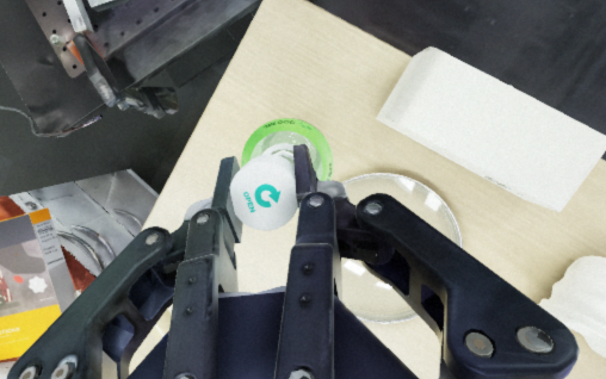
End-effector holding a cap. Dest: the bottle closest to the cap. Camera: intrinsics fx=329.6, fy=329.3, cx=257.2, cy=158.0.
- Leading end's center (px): (269, 185)
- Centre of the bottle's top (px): (282, 175)
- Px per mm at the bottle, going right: 1.9

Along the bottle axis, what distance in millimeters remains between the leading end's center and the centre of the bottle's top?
Hard to tell when looking along the axis: probably 14 to 32 mm. A side view would settle it.
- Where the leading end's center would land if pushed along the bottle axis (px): (273, 178)
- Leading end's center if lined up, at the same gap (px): (279, 181)

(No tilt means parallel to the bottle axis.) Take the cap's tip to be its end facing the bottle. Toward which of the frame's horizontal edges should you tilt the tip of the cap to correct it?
Toward the bottom edge

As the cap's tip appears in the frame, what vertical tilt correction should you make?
Tip tilted down
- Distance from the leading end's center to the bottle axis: 5.1 mm
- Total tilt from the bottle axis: 3.2°
